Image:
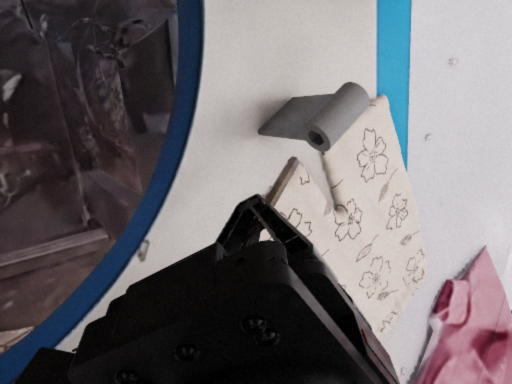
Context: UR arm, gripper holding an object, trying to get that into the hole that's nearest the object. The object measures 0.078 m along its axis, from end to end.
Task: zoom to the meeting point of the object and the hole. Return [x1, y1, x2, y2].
[260, 100, 360, 200]
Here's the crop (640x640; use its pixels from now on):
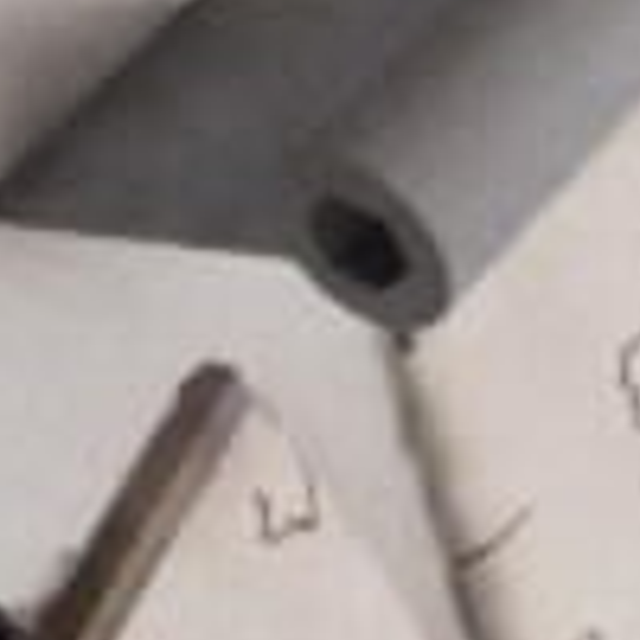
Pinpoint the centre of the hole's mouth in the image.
(355, 243)
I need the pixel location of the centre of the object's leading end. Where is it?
(222, 381)
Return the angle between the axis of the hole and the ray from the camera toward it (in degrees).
58
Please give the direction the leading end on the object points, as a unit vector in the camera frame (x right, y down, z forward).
[0.45, -0.73, 0.52]
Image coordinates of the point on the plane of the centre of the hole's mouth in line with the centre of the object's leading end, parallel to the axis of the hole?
(361, 235)
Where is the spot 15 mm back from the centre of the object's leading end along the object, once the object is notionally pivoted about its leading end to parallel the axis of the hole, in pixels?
(115, 493)
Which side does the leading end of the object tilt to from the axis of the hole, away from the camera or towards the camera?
away
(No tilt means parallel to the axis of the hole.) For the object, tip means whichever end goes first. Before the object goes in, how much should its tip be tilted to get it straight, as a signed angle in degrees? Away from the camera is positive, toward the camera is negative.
-13°
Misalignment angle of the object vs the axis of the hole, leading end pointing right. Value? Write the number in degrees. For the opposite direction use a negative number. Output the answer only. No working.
-11
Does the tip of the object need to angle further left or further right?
Further right
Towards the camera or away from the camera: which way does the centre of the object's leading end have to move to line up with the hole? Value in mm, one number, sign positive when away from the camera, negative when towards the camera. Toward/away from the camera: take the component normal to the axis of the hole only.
1.7
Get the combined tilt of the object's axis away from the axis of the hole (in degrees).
16
